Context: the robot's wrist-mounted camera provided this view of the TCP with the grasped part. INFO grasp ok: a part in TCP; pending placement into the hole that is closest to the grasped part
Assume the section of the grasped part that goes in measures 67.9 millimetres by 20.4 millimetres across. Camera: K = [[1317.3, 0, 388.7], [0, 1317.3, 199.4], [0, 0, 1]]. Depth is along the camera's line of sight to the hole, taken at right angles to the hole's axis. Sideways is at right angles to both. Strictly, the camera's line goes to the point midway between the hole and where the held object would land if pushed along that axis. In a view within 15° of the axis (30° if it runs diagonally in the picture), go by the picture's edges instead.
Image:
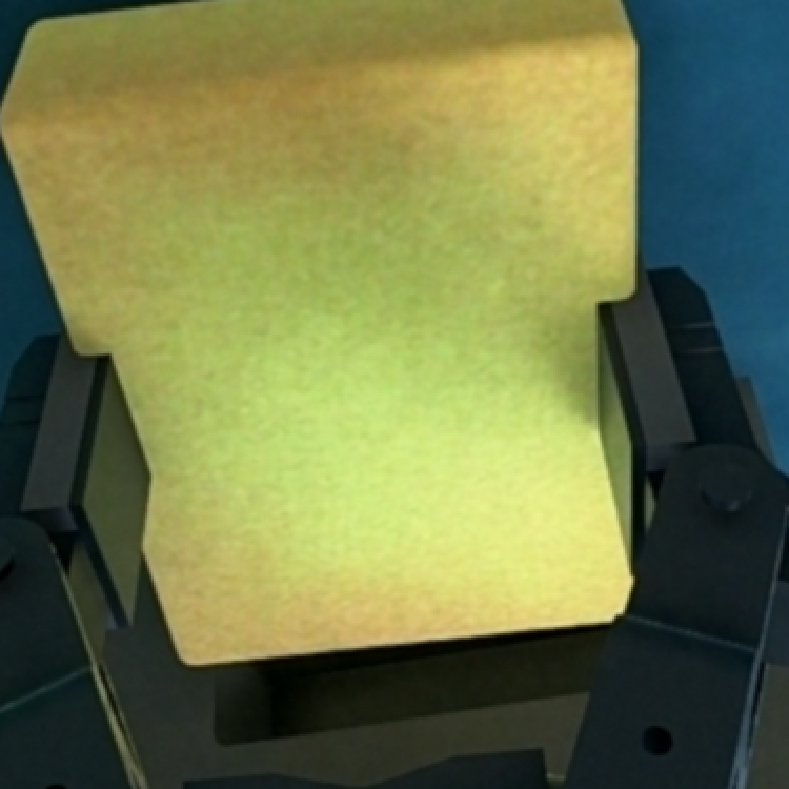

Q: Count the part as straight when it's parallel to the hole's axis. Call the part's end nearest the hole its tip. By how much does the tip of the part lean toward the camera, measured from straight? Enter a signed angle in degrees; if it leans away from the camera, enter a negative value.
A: 5.3°
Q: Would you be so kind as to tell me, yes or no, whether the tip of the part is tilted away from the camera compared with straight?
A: No
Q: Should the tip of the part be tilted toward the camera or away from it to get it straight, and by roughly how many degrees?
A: Away from the camera, 5.3°
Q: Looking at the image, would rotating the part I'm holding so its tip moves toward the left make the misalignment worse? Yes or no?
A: Yes
